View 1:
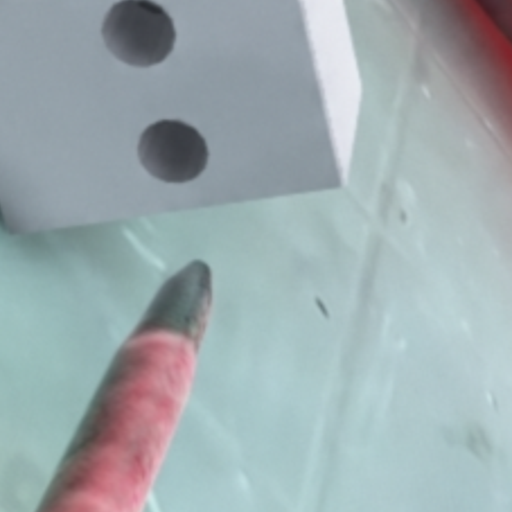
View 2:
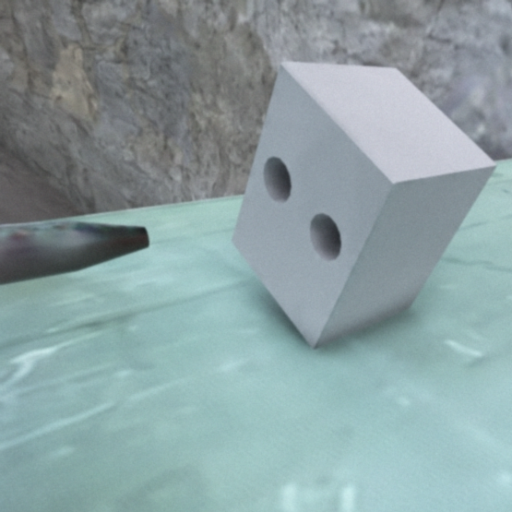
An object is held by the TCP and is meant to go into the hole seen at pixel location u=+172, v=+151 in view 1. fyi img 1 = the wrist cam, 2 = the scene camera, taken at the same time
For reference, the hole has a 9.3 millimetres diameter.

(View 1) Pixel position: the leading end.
[198, 271]
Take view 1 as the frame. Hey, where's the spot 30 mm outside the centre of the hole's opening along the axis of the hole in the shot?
[129, 275]
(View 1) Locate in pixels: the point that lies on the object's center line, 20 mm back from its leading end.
[158, 355]
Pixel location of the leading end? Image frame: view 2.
[145, 237]
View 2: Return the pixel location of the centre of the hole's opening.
[325, 237]
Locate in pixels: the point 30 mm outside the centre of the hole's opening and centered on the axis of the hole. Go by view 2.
[157, 278]
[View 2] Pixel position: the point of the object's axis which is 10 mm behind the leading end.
[52, 248]
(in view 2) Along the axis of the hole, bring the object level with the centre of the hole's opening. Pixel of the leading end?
[337, 201]
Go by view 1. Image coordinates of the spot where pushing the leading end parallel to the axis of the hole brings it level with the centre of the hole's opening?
[235, 138]
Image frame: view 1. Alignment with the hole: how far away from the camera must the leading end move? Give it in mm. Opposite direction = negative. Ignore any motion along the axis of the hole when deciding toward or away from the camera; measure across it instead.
5
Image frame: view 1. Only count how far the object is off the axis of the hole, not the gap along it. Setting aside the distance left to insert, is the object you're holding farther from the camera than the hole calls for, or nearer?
Nearer
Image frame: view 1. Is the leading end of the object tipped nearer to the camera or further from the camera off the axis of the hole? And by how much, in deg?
5 deg further
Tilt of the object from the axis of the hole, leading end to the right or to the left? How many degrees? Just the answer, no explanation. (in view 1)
4 deg right
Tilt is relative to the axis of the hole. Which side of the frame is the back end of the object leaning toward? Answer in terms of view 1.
Left
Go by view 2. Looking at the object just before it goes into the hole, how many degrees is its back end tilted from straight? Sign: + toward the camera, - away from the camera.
-5°
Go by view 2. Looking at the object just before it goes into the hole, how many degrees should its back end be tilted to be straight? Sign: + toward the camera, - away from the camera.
+5°
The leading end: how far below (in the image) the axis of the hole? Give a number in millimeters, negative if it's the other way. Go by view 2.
-6
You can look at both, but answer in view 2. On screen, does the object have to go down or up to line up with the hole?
Down
